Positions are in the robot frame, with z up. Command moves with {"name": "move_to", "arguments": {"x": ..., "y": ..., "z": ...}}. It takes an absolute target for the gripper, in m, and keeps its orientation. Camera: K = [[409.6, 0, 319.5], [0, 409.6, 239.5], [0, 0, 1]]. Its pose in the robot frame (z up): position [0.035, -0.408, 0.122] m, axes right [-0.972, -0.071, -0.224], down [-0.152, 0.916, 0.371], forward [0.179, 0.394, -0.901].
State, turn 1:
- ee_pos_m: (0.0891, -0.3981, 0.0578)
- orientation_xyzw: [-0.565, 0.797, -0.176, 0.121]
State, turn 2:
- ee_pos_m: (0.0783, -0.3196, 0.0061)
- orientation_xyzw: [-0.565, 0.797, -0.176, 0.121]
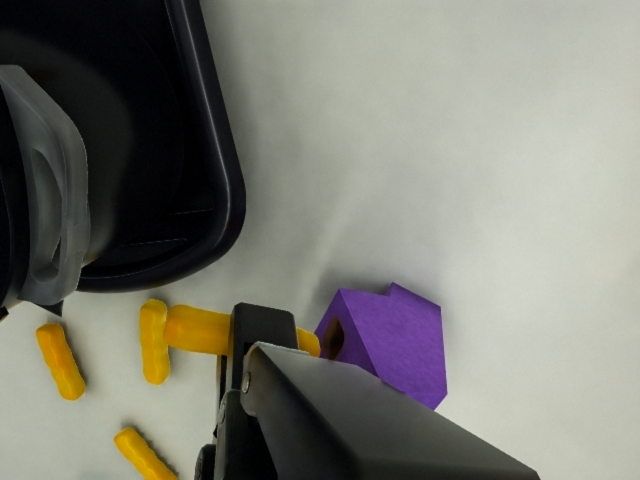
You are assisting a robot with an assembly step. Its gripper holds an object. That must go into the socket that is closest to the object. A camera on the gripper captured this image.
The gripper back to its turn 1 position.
{"name": "move_to", "arguments": {"x": 0.0891, "y": -0.3981, "z": 0.0578}}
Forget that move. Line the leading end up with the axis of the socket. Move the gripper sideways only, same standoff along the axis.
{"name": "move_to", "arguments": {"x": 0.0828, "y": -0.3204, "z": -0.0016}}
